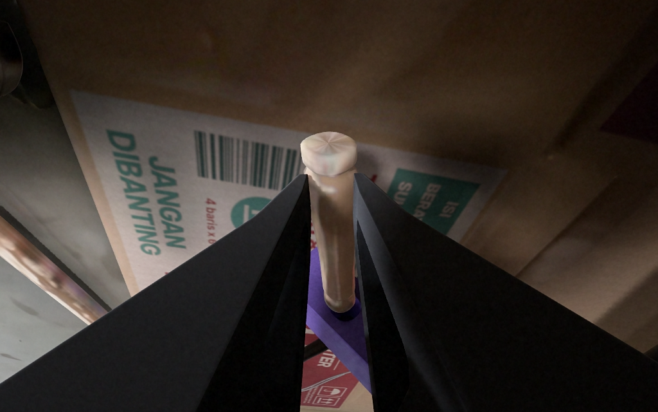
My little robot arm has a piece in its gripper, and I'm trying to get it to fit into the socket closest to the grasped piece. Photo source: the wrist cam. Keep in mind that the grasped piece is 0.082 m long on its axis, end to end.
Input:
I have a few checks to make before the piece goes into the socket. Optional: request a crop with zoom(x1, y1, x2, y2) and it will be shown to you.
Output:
zoom(290, 220, 430, 360)
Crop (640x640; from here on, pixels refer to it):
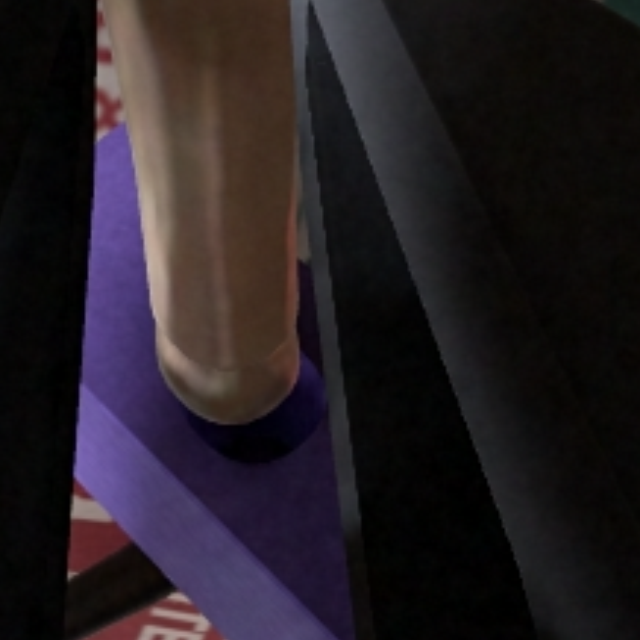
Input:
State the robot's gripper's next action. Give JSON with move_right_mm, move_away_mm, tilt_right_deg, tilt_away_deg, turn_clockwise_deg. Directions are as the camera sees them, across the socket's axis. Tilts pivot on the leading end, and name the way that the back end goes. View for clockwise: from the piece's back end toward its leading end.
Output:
{"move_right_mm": 2.0, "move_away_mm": -2.7, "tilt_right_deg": -1, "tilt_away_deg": 0, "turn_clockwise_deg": 0}
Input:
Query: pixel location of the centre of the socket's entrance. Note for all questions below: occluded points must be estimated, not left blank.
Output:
(250,391)
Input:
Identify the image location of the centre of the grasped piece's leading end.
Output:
(228,360)
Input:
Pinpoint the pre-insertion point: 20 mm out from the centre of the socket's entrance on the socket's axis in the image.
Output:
(239,275)
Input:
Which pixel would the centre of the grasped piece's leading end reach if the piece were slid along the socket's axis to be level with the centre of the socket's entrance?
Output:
(229,370)
